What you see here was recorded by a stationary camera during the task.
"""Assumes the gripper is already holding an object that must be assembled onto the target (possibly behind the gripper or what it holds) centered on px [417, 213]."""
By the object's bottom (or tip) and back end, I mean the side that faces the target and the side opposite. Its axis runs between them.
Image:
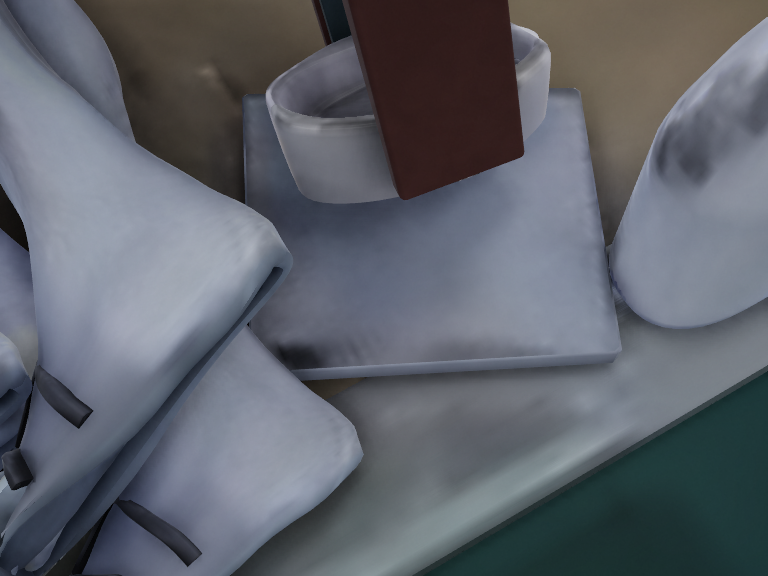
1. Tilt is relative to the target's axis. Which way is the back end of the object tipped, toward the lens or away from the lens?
Away from the lens

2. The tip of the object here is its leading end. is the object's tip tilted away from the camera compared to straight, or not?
no

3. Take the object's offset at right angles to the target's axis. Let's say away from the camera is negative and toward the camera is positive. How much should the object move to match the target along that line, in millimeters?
+4.2 mm

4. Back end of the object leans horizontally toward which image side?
Left

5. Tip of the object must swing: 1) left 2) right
1

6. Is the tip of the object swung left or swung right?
It's swung right.
